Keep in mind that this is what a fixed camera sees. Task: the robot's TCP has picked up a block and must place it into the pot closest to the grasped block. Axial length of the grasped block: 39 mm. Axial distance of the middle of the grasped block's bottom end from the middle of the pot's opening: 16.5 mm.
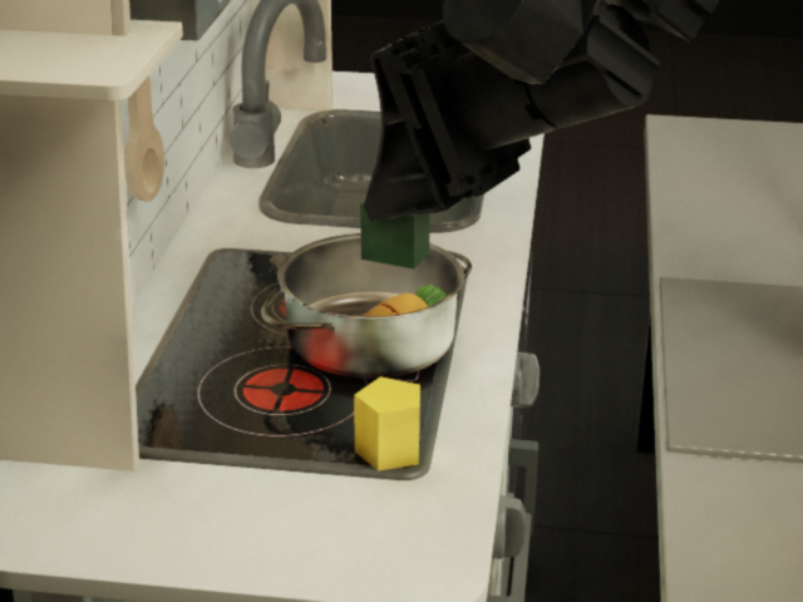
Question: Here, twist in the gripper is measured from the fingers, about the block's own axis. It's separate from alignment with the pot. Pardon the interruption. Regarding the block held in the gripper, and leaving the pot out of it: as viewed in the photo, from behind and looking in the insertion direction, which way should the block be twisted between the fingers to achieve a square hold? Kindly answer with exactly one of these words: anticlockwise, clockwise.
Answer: clockwise
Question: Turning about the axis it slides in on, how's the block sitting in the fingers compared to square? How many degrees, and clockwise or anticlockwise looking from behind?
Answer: 11 degrees anticlockwise
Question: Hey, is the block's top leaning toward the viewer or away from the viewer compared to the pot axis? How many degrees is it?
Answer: 0°
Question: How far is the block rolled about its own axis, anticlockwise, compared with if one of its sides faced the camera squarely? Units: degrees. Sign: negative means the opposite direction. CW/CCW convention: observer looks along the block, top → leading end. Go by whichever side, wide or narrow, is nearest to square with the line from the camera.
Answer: -23
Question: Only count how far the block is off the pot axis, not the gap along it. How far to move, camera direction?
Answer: 7.4 mm away from the camera.
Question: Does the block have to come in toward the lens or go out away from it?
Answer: out
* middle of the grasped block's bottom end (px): [395, 255]
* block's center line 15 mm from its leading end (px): [395, 234]
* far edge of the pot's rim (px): [371, 234]
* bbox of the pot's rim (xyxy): [282, 234, 459, 315]
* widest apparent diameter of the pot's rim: 177 px
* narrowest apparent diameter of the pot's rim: 81 px
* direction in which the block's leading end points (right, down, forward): [0.01, 0.88, 0.47]
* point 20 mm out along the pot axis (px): [371, 245]
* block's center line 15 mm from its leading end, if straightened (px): [395, 234]
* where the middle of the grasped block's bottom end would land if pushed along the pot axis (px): [395, 278]
